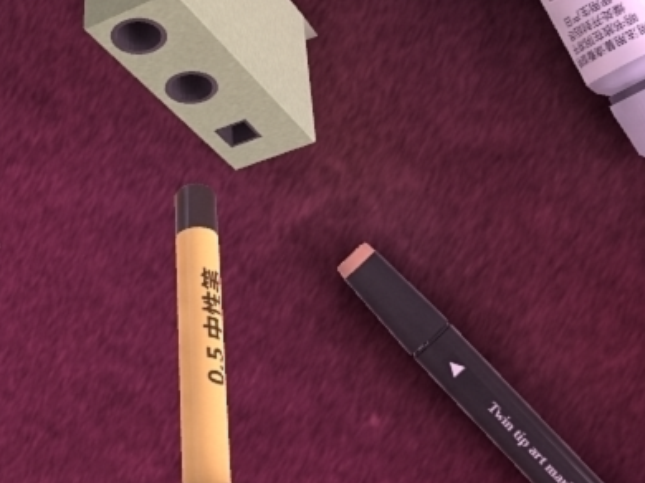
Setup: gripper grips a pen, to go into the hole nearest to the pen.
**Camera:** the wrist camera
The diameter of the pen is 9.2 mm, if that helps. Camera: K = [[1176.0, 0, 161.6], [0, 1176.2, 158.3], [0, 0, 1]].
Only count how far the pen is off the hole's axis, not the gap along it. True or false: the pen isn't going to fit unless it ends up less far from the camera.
False
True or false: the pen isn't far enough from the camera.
True
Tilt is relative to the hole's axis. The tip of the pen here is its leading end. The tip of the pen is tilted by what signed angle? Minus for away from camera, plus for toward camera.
-1.5°
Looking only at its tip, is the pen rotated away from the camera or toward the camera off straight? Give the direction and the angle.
Away from the camera, 1.5°
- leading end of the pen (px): (195, 192)
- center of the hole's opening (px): (191, 87)
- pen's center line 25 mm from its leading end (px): (199, 290)
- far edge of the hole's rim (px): (191, 100)
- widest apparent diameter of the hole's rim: 43 px
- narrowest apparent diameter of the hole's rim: 26 px
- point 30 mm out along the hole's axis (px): (194, 192)
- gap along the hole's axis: 3.28 cm
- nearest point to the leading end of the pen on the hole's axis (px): (194, 202)
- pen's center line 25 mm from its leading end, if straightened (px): (198, 292)
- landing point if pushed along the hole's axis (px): (191, 77)
